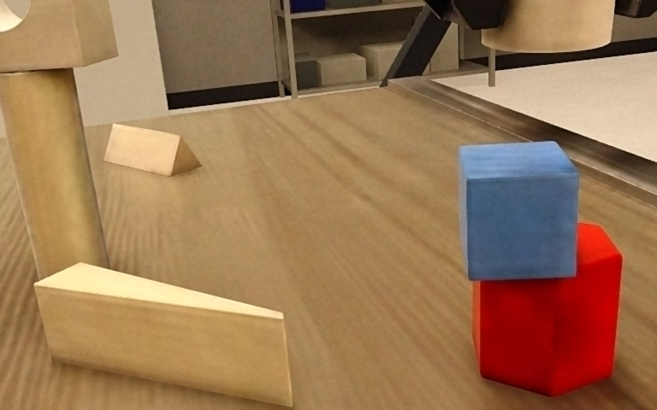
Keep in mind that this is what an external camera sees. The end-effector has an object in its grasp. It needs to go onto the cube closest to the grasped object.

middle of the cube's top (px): (514, 157)
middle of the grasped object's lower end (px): (544, 41)
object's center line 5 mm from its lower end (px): (545, 19)
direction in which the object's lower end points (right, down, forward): [0.06, 0.92, 0.38]
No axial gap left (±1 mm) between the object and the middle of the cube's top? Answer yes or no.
no
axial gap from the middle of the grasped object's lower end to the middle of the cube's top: 31.7 mm
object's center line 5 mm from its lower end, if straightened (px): (544, 19)
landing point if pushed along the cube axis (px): (540, 170)
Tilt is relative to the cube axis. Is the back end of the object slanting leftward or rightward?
It slants rightward.
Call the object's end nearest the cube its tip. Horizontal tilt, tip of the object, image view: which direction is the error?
Left
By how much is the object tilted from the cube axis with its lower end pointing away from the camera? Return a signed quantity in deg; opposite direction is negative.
2
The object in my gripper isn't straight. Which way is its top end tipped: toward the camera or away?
Toward the camera.
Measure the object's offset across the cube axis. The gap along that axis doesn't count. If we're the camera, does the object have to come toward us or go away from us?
away from us
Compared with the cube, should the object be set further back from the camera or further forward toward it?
Further back
